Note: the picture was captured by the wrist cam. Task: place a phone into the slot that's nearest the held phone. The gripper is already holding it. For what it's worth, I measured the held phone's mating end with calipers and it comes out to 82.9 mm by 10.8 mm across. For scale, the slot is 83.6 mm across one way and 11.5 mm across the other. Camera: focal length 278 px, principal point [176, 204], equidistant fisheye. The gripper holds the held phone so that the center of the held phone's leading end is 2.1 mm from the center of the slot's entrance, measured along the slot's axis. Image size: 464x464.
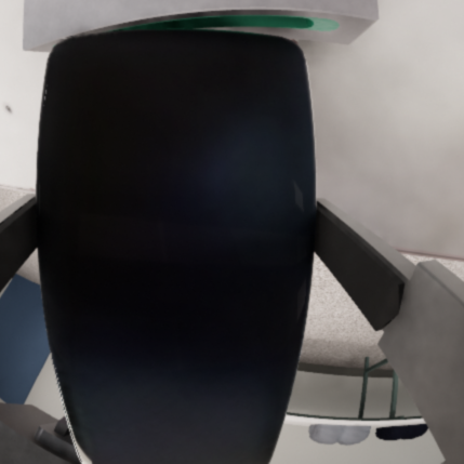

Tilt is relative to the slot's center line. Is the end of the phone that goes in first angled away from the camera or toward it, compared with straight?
away

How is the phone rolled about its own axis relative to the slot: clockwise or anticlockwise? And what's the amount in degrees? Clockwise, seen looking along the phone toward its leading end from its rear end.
Clockwise, 22 deg

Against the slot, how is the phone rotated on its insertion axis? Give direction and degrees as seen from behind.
Clockwise 22°

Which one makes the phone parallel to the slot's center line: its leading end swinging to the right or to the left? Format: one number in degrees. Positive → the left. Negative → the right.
+1

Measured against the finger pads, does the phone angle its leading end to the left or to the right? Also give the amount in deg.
Left, 1 deg
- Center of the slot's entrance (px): [174, 25]
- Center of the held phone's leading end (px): [176, 32]
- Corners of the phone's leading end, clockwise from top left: [59, 34], [294, 34], [285, 47], [68, 46]
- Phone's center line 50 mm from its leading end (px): [175, 191]
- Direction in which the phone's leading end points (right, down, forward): [0.00, -1.00, -0.03]
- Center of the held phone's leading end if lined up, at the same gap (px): [174, 31]
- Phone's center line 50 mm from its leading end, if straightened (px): [178, 183]
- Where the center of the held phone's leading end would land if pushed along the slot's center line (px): [176, 26]
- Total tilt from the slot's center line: 20 deg
